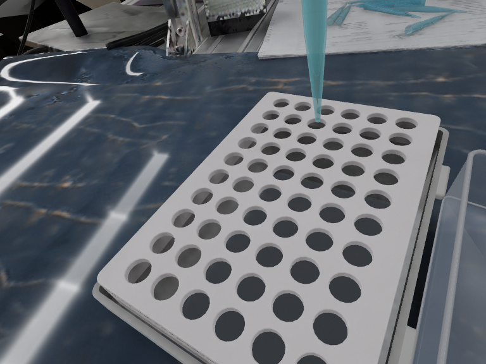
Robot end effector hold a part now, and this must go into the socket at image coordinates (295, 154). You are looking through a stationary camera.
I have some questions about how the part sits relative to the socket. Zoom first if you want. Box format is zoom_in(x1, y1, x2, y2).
zoom_in(240, 20, 430, 210)
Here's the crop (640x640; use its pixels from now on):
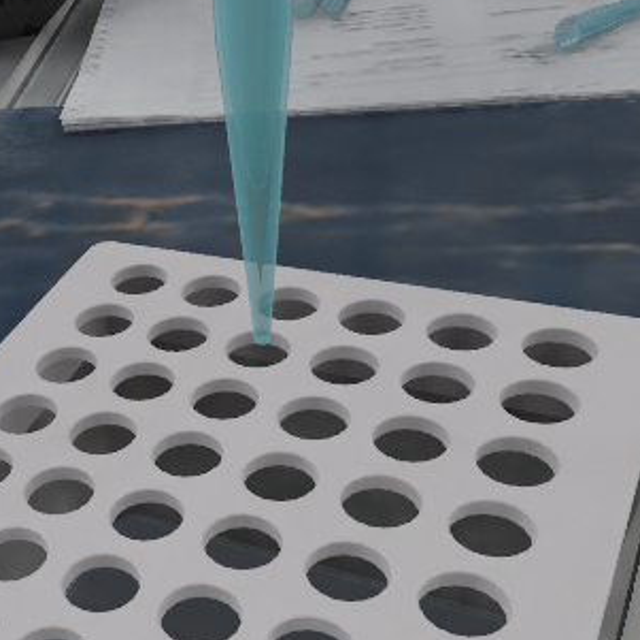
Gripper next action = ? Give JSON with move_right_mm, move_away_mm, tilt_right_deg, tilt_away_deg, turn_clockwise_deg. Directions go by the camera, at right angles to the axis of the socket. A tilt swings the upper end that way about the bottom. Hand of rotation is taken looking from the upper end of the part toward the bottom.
{"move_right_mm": -8.0, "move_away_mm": -4.0, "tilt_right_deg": 2, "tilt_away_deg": 4, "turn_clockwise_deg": 0}
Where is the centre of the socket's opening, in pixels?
[187, 452]
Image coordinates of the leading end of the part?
[262, 340]
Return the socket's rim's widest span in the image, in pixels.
71 px
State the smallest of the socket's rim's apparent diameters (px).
45 px
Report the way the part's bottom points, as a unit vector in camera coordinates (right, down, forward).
[0.21, 0.65, 0.73]
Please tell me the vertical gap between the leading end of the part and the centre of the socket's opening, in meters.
0.0116 m
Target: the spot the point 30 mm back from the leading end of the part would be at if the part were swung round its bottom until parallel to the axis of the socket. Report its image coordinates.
[269, 35]
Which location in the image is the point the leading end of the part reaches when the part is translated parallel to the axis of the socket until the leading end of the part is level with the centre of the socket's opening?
[260, 427]
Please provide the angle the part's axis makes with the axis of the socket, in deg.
5 degrees
